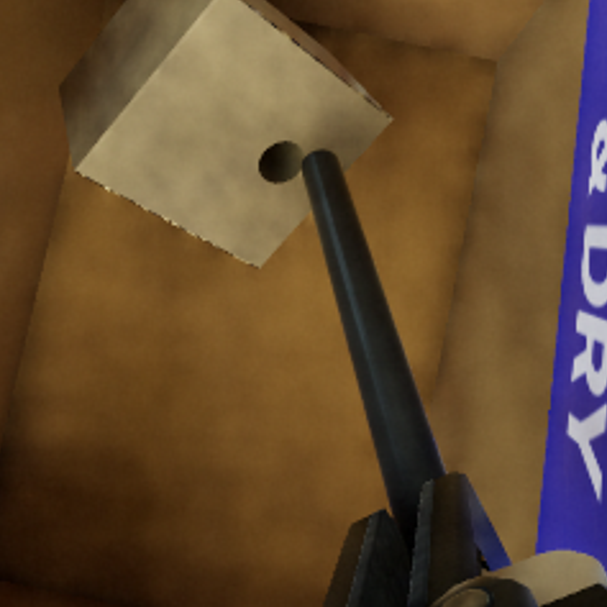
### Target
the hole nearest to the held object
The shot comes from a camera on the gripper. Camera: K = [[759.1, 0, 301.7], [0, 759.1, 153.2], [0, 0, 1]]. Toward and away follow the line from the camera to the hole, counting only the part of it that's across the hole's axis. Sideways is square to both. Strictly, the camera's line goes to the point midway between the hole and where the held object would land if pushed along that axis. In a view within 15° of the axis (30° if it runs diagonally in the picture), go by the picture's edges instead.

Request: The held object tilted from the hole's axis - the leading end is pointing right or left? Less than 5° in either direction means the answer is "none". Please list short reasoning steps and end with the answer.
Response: Leading end at (318, 160)
50 mm back along its center line: (362, 305)
If it were straight, that would be at (407, 285)
The difference has a component of 48.9 px left
At about 5.04 px/mm, that's 48.9 / 5.04 = 9.7 mm
Its rear end leans asin(9.7 / 50) = 11° that way, so its leading end points right
Final answer: Right
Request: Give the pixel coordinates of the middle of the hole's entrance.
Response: (281, 162)
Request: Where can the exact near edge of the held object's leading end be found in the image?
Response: (310, 148)
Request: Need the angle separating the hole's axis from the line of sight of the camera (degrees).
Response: 36°
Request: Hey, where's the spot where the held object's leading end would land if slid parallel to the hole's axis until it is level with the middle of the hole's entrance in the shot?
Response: (308, 146)
